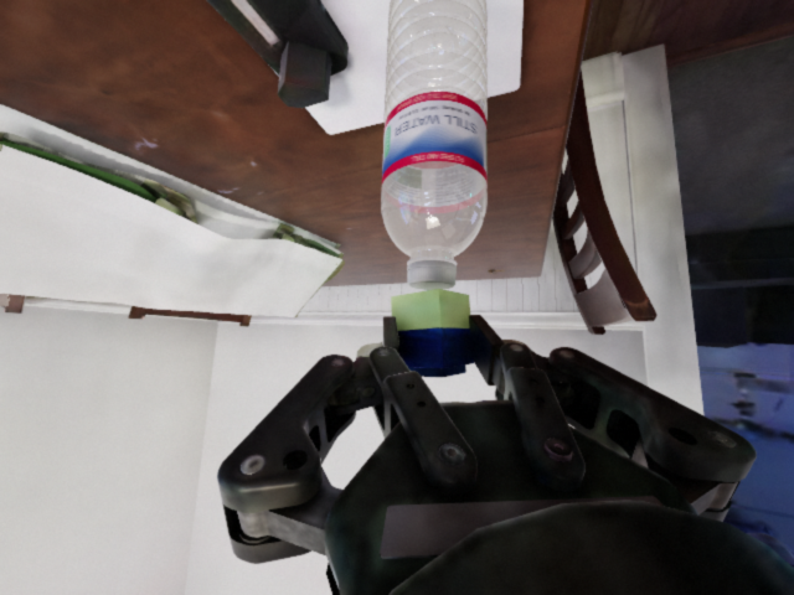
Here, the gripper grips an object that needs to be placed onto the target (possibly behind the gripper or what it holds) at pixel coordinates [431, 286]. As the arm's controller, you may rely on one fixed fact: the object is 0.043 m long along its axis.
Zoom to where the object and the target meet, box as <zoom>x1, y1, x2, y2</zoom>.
<zoom>380, 260, 510, 390</zoom>
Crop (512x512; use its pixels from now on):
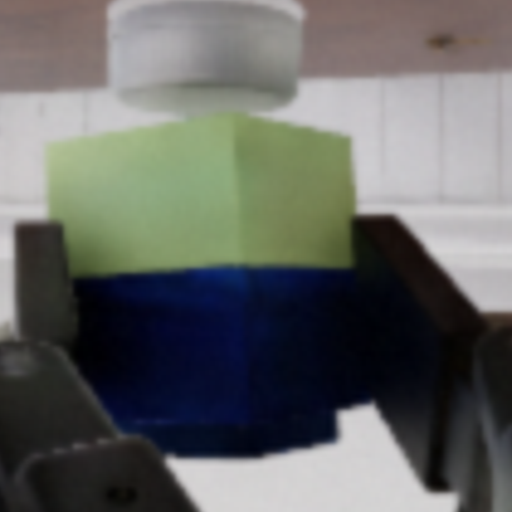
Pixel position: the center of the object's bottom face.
(199, 139)
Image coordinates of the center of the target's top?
(203, 102)
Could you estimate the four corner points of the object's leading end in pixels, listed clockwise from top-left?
(43, 142), (232, 109), (352, 135), (174, 161)
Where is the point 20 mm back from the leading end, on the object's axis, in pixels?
(207, 279)
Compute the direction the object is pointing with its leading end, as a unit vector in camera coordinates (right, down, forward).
[-0.04, -0.99, 0.15]
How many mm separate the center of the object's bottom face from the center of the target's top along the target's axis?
6.2 mm
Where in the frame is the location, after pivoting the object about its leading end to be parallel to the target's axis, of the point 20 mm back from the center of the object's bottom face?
(196, 279)
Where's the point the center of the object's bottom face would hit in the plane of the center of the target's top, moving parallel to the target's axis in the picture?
(200, 96)
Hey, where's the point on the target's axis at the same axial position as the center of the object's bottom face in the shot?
(202, 144)
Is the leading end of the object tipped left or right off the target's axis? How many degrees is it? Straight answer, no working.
left, 4°
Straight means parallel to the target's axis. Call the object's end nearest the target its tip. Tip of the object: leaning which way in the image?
Left
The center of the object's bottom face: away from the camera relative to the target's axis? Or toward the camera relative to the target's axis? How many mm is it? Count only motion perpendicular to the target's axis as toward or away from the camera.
Hard to tell from this view: somewhere between 13.0 mm toward and 4.0 mm away. A closer look or another angle would help.
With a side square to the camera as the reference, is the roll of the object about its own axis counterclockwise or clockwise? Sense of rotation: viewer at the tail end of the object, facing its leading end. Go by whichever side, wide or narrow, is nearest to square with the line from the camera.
counterclockwise
